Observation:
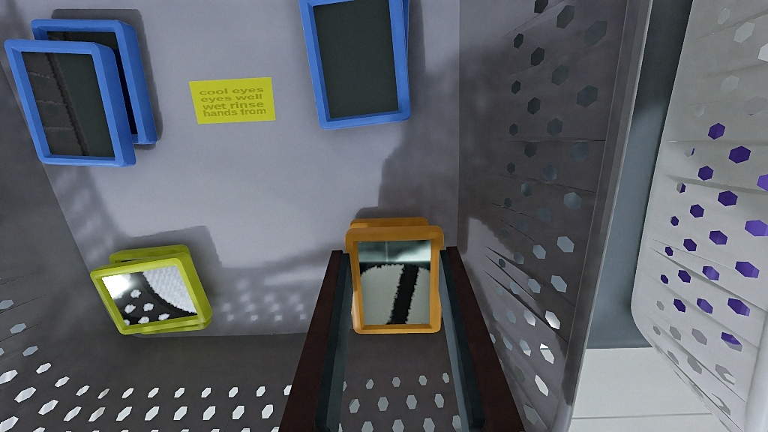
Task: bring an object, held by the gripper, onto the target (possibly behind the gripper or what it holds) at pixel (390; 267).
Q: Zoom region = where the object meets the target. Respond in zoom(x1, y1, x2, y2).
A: zoom(300, 130, 540, 370)
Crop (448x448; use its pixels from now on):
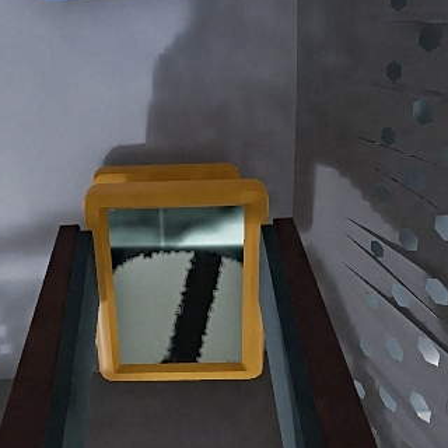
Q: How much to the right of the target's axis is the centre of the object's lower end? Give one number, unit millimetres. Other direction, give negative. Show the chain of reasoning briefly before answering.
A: Leading end at [177, 277], target at [168, 257]
Gap along the axis ≈ 20.8 mm
Pushed straight on, it lands at [175, 241]
Its miss has a component of 7.8 px right
Scale that way ≈ 3.45 px/mm
Offset = 7.8 / 3.45 = 2.3 mm
Answer: +2.3
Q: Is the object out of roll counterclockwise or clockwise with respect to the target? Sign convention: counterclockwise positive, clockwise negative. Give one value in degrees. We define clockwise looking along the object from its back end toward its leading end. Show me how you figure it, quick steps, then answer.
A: Across its leading end, its midline runs from [95, 279] to [261, 275]
Matched to the target, that would run from [95, 278] to [261, 275]
So it's rolled about 0°
Answer: 0
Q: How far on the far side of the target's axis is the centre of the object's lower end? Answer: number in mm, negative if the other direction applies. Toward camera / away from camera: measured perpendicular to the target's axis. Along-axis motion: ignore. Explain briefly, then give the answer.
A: Leading end at [177, 277], target at [168, 257]
Gap along the axis ≈ 20.8 mm
Pushed straight on, it lands at [175, 241]
Its miss has a component of 15.9 px to the near side
Scale that way ≈ 3.14 px/mm
Offset = 15.9 / 3.14 = 5.1 mm
Answer: -5.1
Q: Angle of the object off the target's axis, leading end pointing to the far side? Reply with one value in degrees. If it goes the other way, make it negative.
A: -4
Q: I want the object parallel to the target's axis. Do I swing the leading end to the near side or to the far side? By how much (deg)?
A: 4° to the far side
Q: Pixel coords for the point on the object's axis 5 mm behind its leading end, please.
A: [178, 288]
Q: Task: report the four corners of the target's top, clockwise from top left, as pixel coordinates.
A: [91, 173], [241, 168], [239, 334], [103, 337]
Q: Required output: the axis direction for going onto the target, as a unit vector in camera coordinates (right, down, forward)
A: [0.01, -0.28, 0.96]
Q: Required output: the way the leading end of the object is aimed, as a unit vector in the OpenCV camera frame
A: [0.03, -0.34, 0.94]
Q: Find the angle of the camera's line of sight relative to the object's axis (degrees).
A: 33
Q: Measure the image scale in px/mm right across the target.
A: 3.4
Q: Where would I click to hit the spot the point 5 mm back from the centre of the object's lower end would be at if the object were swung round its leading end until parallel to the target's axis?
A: [178, 287]
